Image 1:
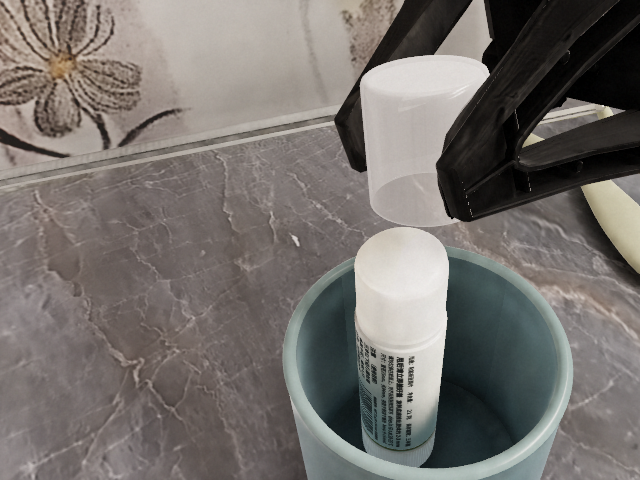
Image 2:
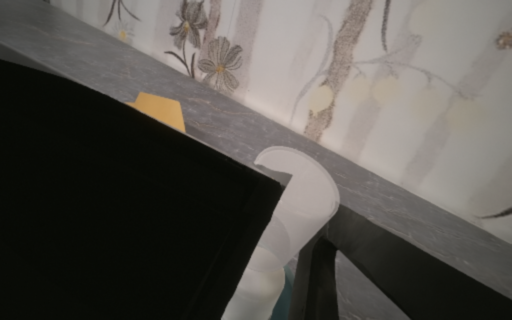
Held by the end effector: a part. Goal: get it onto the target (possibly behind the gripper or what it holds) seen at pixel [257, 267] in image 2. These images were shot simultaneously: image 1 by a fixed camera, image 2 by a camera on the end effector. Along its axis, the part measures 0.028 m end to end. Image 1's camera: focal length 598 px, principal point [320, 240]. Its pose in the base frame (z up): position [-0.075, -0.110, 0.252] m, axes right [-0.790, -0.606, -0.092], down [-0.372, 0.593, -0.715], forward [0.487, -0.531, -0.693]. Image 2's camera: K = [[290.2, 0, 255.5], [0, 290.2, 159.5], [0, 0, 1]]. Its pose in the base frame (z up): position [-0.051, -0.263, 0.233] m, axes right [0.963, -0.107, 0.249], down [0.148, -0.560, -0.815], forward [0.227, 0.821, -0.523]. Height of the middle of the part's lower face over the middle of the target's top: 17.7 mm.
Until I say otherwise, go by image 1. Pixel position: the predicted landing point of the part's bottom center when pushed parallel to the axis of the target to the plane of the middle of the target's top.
[425, 253]
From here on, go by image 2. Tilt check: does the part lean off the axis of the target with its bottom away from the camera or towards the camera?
away
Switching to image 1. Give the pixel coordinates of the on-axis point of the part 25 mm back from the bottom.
[423, 86]
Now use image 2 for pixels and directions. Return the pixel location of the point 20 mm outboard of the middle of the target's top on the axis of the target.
[272, 228]
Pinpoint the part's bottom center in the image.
[257, 234]
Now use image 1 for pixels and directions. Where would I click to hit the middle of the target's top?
[406, 248]
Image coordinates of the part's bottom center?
[427, 197]
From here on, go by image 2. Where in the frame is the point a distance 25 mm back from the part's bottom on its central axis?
[295, 184]
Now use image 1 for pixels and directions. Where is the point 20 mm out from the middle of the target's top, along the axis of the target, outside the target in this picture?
[407, 184]
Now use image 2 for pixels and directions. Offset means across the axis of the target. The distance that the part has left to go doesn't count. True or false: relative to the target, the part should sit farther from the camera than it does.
True
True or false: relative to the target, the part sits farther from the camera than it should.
False
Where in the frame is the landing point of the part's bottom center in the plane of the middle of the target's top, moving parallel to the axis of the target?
[244, 268]
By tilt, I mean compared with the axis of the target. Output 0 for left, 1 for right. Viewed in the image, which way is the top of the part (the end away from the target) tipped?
1
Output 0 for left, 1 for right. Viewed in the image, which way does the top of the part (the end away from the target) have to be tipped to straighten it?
0
